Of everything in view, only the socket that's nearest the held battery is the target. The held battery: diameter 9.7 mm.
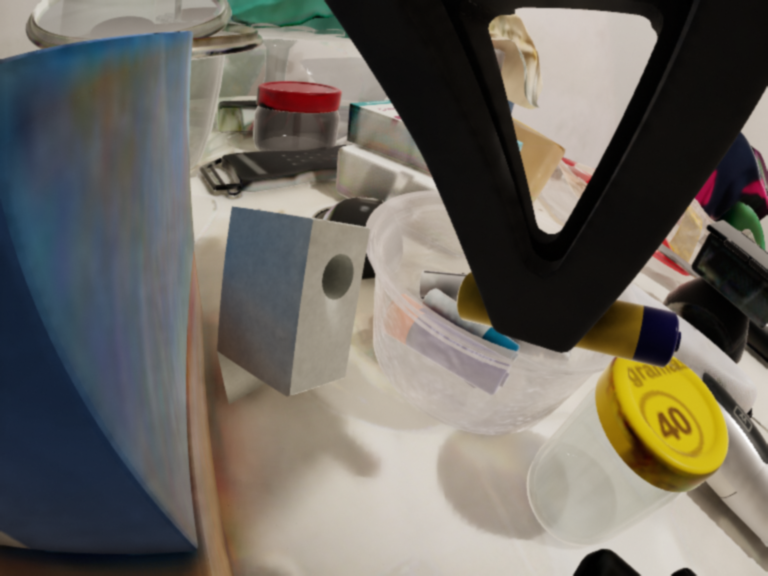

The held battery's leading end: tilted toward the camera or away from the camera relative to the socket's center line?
Away
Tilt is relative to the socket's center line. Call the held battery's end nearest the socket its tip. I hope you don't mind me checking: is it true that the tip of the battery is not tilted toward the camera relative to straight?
Yes
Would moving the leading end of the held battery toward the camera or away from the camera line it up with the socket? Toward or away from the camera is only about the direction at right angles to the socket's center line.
Toward
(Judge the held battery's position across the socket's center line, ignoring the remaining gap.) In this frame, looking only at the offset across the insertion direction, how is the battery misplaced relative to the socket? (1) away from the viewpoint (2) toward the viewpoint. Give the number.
1
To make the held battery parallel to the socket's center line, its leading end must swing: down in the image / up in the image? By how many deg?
Up, 2.6°
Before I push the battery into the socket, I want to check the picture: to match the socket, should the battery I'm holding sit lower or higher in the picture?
lower
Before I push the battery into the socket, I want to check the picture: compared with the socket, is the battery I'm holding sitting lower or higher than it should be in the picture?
higher
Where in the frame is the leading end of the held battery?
(465, 295)
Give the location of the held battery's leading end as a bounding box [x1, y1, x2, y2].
[454, 270, 475, 319]
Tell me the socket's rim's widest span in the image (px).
47 px
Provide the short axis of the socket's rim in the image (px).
30 px
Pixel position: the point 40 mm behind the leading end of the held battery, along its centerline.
(668, 339)
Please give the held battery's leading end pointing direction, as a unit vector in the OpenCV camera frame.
[-0.81, -0.19, 0.56]
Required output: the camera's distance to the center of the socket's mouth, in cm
8.5 cm
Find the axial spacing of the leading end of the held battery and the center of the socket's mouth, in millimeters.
28.1 mm
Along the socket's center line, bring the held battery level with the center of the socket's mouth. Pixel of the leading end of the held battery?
(355, 266)
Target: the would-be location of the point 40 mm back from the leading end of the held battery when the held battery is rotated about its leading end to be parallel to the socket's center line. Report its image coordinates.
(664, 350)
